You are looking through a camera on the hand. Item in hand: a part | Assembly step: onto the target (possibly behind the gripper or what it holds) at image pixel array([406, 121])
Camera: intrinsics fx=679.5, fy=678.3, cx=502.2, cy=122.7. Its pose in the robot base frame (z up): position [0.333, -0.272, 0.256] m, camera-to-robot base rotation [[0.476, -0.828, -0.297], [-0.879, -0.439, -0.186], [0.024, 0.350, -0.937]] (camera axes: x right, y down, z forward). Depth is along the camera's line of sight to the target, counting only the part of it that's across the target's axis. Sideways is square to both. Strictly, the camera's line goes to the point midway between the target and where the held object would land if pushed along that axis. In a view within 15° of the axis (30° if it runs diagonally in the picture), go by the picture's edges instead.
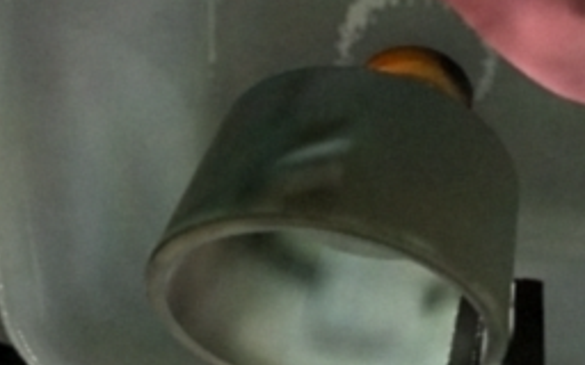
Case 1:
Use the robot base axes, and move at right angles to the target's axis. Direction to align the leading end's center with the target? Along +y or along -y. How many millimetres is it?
4.4 mm -y

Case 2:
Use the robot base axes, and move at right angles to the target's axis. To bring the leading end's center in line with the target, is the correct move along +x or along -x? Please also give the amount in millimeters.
0.3 mm +x

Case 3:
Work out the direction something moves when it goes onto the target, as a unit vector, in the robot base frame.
[0.00, 0.00, -1.00]

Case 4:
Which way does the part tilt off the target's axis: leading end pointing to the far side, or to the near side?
near side

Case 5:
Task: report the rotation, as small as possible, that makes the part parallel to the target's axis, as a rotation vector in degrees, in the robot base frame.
[-6, 24, 0]

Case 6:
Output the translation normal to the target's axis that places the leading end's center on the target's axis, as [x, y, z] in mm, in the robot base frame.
[0.3, -4.4, 0.0]
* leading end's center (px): (370, 182)
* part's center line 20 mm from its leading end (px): (354, 240)
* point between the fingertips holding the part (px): (497, 298)
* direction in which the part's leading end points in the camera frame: [0.08, -0.70, 0.71]
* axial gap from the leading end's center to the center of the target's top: 54.0 mm
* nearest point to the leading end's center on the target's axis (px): (385, 187)
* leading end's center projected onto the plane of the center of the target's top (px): (394, 117)
